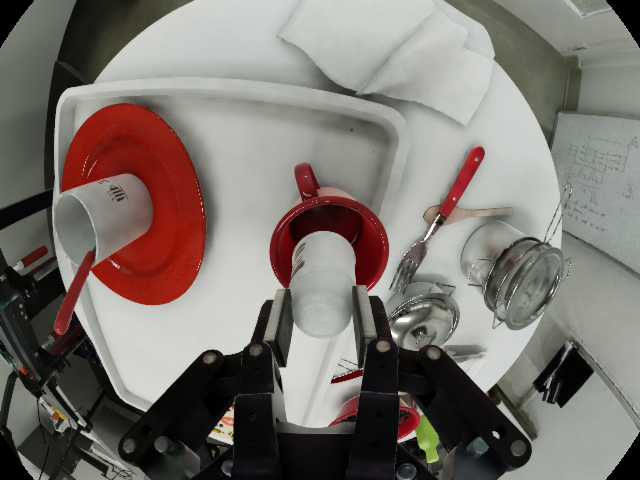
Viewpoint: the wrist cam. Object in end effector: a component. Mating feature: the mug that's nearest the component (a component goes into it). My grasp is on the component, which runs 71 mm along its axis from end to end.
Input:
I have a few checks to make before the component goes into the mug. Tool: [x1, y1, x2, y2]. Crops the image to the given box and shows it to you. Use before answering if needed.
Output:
[210, 160, 440, 390]
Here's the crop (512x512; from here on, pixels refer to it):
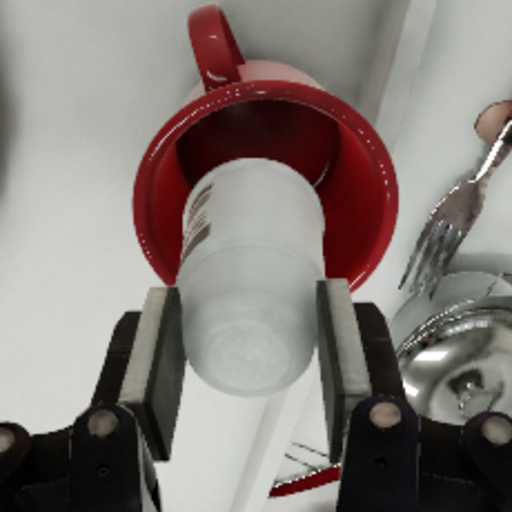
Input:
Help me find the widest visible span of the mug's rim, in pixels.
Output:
239 px
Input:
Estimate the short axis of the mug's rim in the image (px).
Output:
215 px
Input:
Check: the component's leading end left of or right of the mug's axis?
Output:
left
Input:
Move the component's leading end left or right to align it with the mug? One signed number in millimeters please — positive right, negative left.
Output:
5
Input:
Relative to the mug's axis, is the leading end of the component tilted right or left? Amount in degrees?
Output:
right, 1°
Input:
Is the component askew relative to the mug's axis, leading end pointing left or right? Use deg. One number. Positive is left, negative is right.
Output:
-1
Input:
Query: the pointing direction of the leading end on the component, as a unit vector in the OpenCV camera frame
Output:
[0.03, -0.34, 0.94]
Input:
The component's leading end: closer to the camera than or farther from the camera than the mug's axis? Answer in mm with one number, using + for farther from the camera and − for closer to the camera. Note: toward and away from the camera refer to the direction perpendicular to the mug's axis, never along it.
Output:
-1
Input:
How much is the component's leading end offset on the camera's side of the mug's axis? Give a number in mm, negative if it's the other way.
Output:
1
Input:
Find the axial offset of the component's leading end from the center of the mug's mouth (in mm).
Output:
7 mm
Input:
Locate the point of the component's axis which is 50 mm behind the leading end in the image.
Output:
(250, 308)
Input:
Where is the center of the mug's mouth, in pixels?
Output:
(267, 216)
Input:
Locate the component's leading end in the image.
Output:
(253, 224)
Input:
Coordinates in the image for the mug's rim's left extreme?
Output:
(148, 220)
